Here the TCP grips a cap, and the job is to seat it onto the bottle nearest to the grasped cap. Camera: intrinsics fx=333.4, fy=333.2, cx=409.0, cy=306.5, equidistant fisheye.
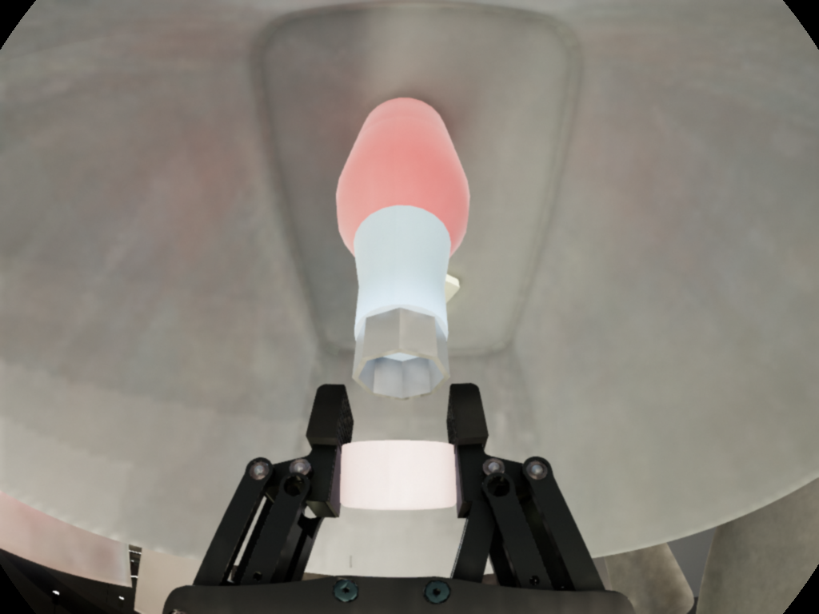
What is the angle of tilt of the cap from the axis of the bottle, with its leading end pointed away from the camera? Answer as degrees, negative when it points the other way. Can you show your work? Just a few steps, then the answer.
If it were straight, the cap would be seen about 70° from end-on
It's seen about 82° from end-on
Its tail end leans 82 - 70 = 12° farther from the camera, so its leading end points closer to the camera
Answer: -12
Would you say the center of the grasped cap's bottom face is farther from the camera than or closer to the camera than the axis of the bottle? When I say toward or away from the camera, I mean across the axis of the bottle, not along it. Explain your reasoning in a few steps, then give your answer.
Leading end at x=398, y=448, bottle at x=401, y=377
Gap along the axis ≈ 13.9 mm
Pushed straight on, it lands at x=398, y=403
Its miss has a component of 26.0 px farther from the camera
Scale that way ≈ 1.81 px/mm
Offset = 26.0 / 1.81 = 14.4 mm
Answer: farther
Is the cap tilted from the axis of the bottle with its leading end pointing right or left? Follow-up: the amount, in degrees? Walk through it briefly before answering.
Leading end at x=398, y=448
10 mm back along its center line: x=398, y=485
If it were straight, that would be at x=397, y=484
The difference has a component of 0.4 px right
At about 3.9 px/mm, that's 0.4 / 3.9 = 0.1 mm
Its tail end leans asin(0.1 / 10) = 1° that way, so its leading end points left
Answer: left, 1 deg
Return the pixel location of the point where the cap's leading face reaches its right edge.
x=454, y=447
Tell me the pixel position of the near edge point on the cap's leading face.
x=398, y=440
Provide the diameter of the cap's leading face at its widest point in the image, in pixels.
113 px
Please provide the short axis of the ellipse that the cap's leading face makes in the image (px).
15 px
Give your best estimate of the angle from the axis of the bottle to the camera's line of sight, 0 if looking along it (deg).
58 deg
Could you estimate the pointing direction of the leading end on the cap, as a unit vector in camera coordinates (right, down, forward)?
[-0.01, -0.85, 0.53]
